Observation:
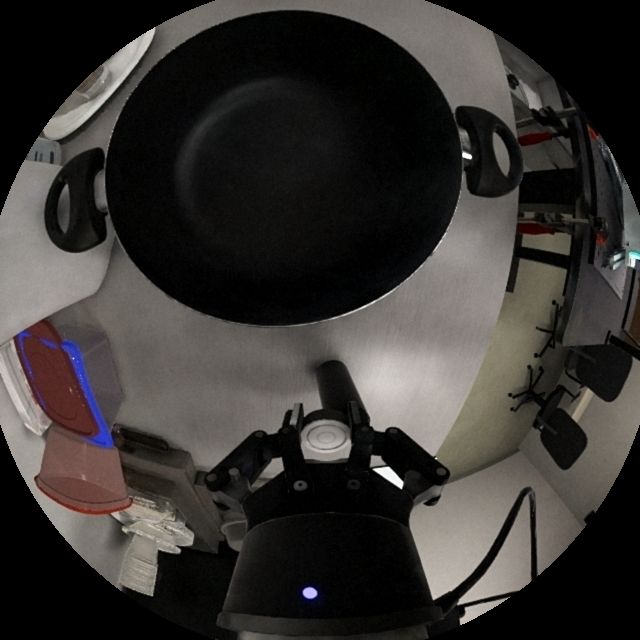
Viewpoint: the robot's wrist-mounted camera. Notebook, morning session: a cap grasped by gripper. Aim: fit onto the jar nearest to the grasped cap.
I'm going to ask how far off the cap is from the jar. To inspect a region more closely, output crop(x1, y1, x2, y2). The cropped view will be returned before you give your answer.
crop(220, 330, 410, 520)
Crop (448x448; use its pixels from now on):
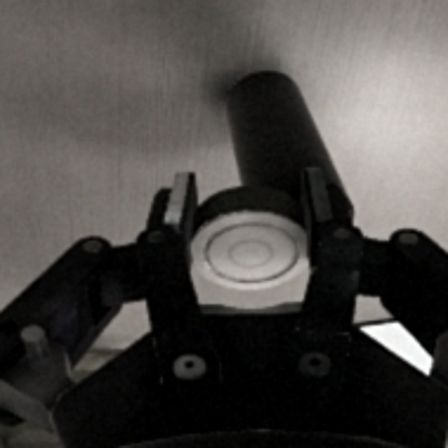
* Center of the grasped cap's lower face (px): (249, 227)
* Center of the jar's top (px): (304, 226)
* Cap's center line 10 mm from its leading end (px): (250, 248)
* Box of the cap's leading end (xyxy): [191, 185, 307, 262]
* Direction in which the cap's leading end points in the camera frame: [-0.01, -0.36, 0.93]
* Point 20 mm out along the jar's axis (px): (317, 264)
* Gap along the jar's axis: 10 mm
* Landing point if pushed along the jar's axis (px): (245, 207)

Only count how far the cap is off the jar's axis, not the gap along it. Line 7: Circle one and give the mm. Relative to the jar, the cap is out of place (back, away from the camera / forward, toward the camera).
Forward, toward the camera, 19 mm

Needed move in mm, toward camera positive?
-19 mm

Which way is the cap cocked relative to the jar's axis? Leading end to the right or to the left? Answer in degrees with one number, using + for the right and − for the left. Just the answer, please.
7

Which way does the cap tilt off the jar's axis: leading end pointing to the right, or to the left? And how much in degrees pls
Right, 7°
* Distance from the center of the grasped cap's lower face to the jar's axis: 27 mm
